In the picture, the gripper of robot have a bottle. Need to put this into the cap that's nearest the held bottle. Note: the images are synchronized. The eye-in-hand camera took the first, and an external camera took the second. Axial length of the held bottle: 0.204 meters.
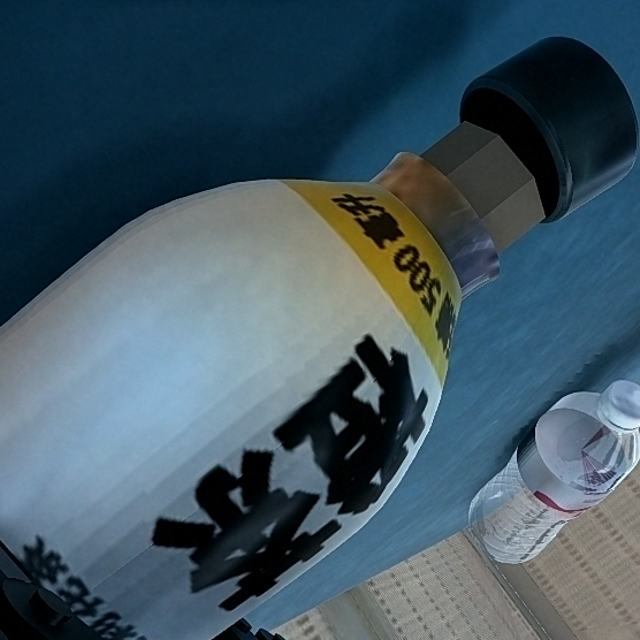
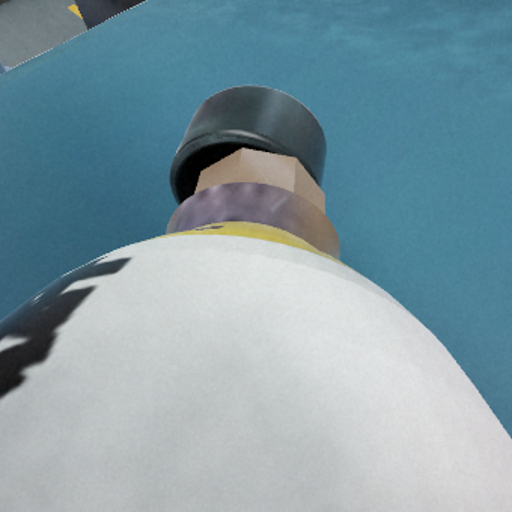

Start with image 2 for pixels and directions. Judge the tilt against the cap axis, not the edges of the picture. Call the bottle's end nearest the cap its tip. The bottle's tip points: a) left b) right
a

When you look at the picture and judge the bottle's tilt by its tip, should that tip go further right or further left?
The tip should go further right.

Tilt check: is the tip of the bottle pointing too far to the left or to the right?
left

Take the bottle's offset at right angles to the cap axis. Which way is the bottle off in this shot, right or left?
It's off to the right.

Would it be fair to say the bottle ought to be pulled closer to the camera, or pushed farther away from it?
pushed

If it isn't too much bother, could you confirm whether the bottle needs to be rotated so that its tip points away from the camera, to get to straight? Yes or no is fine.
No

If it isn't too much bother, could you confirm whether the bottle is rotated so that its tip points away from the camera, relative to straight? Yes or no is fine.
Yes
